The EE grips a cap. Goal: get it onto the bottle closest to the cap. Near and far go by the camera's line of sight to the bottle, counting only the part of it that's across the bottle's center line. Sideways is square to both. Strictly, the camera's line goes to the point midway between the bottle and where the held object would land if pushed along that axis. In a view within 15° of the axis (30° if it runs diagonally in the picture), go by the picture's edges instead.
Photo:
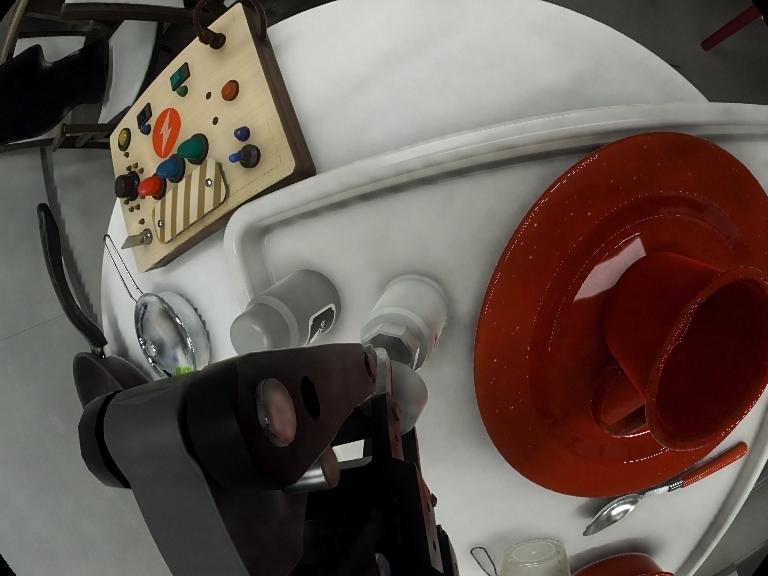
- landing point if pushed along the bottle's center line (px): [395, 379]
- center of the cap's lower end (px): [390, 391]
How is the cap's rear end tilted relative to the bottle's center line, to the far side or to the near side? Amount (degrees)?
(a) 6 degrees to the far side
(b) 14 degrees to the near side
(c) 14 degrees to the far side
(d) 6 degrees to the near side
a
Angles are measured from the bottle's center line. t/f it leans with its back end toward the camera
false
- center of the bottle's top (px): [386, 357]
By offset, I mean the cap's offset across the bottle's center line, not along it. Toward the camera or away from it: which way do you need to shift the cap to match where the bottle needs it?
Toward
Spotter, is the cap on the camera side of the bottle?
No
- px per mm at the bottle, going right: 2.3
